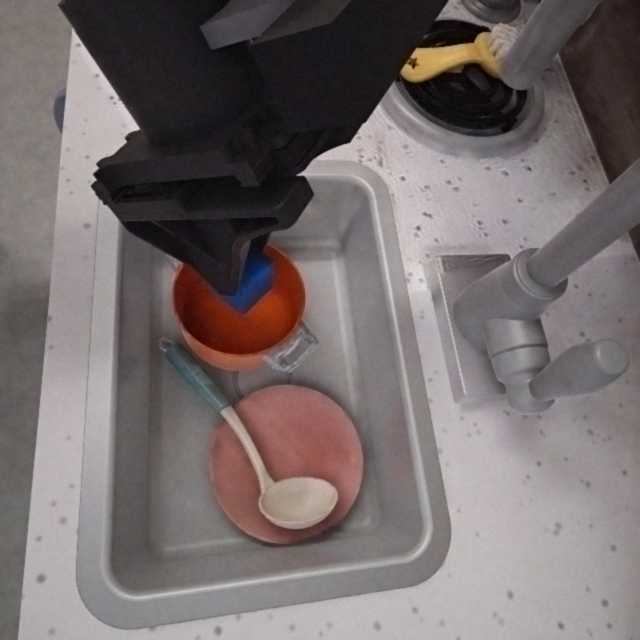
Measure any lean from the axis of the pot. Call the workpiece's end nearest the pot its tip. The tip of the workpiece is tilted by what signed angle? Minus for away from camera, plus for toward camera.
+8°
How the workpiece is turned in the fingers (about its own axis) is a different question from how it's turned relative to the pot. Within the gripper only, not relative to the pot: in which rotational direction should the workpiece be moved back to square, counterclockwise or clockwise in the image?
Counterclockwise
